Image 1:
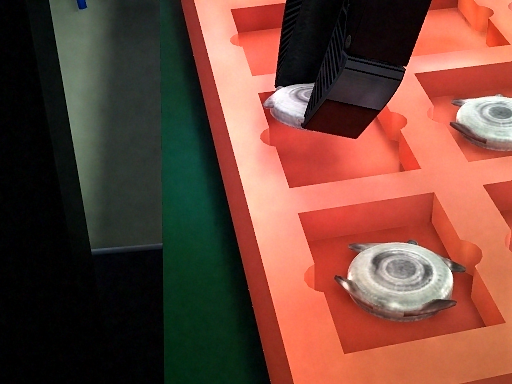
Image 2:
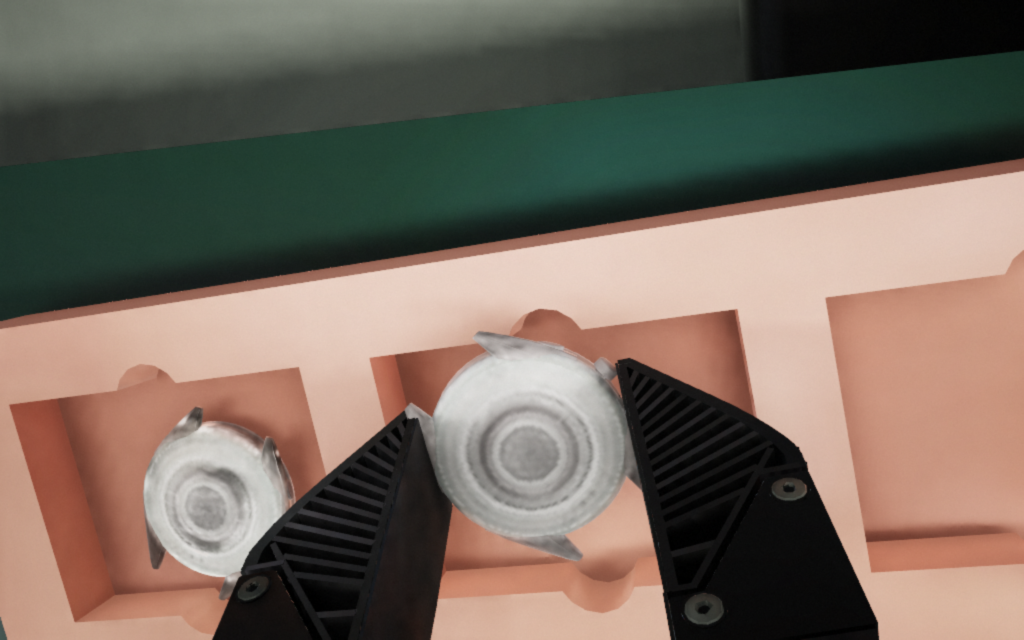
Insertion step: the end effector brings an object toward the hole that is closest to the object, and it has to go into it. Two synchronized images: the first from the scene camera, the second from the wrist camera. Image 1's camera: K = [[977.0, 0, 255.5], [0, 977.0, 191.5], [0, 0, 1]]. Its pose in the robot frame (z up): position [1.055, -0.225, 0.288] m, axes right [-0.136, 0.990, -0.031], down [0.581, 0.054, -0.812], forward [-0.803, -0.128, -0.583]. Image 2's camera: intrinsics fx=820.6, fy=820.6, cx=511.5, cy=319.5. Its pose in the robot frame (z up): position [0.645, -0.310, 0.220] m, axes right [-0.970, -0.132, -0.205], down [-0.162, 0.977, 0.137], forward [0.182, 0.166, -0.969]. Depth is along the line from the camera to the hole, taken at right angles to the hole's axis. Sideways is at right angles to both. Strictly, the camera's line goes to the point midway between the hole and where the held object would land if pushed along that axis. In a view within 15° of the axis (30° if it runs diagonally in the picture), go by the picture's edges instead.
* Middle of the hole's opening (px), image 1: [334, 129]
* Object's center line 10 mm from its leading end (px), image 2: [529, 453]
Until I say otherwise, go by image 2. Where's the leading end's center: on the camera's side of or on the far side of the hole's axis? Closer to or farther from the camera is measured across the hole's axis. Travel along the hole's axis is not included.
Camera's side
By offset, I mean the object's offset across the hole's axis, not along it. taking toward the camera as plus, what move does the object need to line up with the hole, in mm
-5.4 mm
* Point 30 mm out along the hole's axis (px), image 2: [549, 511]
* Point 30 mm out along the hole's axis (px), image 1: [335, 73]
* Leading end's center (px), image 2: [531, 434]
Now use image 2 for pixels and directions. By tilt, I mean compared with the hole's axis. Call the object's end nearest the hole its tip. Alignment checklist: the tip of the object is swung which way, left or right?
left
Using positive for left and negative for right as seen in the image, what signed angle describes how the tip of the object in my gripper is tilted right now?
10°
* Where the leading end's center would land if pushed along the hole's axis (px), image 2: [540, 420]
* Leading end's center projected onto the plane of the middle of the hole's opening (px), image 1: [314, 138]
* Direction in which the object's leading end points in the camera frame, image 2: [0.06, -0.23, 0.97]
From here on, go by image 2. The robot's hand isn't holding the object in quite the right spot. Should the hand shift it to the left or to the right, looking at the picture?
It should shift it to the right.
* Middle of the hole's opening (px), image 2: [570, 463]
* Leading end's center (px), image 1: [314, 116]
